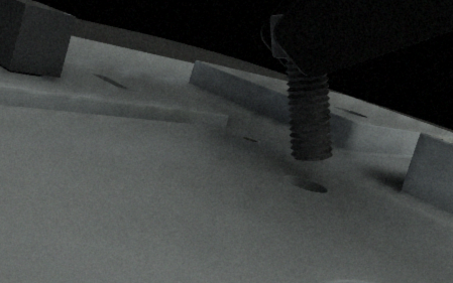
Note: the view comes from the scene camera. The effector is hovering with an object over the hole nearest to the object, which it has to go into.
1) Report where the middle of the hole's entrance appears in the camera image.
(305, 183)

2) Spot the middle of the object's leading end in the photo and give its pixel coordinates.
(311, 155)

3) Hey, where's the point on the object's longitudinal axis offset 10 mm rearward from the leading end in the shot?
(309, 106)

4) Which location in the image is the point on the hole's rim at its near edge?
(304, 188)

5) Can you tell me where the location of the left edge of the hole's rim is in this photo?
(284, 176)

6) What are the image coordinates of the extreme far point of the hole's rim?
(307, 178)

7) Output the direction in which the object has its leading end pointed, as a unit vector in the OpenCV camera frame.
[0.05, 0.98, 0.17]

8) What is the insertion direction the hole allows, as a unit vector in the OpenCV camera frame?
[-0.30, 0.95, 0.09]

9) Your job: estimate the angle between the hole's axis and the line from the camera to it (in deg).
76.5 degrees

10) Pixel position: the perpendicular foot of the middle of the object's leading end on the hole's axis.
(314, 156)

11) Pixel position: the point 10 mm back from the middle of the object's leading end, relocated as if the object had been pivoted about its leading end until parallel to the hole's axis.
(326, 108)

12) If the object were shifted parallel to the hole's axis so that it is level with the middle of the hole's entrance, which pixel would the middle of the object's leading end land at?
(303, 182)

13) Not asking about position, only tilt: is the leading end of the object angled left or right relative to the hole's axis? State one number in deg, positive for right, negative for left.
20.1

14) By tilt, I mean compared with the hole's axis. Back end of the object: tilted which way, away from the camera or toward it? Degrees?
Toward the camera, 5.7°

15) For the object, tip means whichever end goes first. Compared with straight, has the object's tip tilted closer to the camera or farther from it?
Farther from the camera.

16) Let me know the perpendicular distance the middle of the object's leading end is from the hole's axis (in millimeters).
1 mm
